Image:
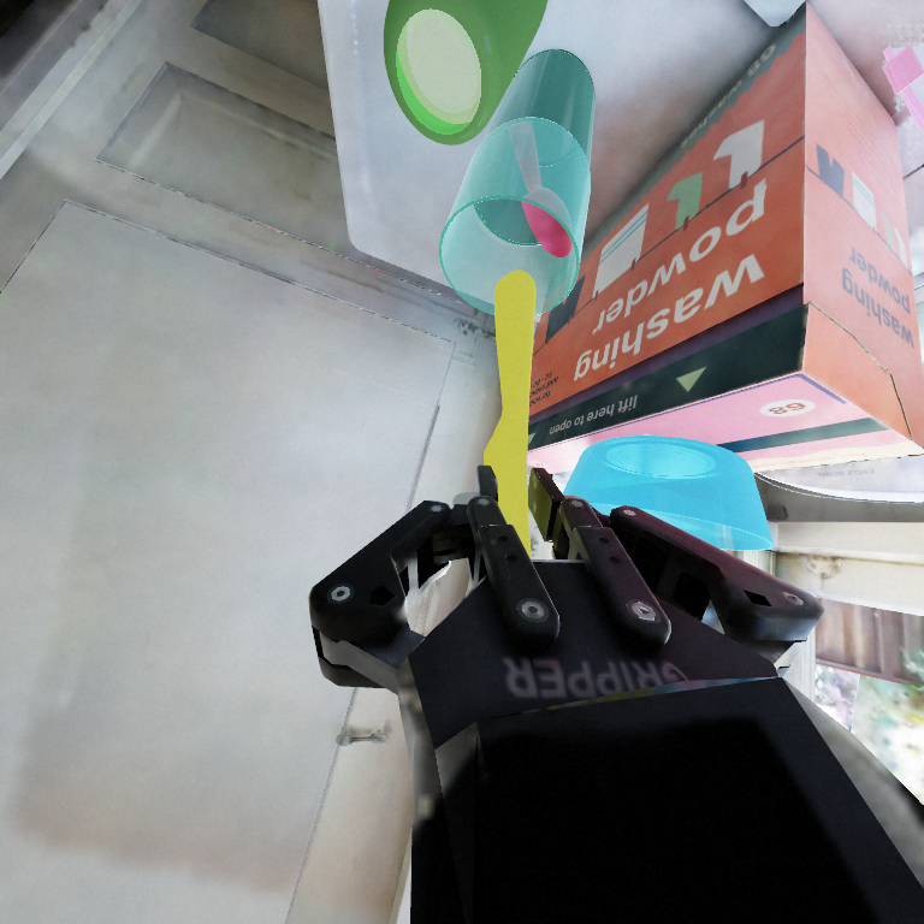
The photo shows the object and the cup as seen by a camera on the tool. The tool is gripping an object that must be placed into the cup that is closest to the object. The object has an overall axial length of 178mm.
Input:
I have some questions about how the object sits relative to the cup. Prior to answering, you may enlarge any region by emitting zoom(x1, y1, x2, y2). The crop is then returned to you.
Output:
zoom(360, 110, 700, 450)
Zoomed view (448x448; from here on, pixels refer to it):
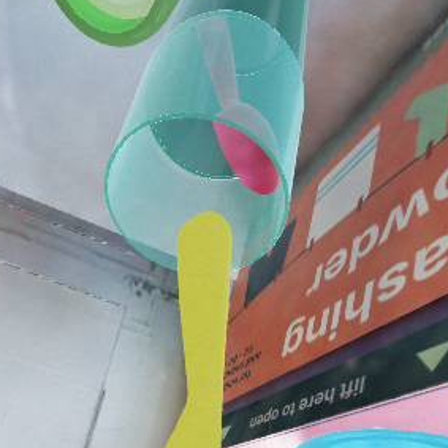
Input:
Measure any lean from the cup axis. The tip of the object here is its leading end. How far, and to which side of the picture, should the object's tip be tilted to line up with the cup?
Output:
11° to the right
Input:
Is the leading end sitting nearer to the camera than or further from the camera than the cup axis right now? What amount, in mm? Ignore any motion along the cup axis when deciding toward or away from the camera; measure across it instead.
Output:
2.6 mm nearer
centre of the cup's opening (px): [192, 209]
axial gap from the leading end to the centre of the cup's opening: 2.0 mm
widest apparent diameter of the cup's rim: 180 px
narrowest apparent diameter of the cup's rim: 152 px
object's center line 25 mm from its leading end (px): [206, 260]
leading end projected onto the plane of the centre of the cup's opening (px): [208, 208]
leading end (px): [207, 212]
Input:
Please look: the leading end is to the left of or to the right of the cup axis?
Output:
right
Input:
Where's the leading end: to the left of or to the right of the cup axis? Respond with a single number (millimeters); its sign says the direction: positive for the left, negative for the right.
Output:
-7.2
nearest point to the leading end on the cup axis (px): [192, 212]
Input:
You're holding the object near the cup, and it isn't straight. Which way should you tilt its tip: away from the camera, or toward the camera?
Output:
away
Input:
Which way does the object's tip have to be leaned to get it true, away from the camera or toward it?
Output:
Away
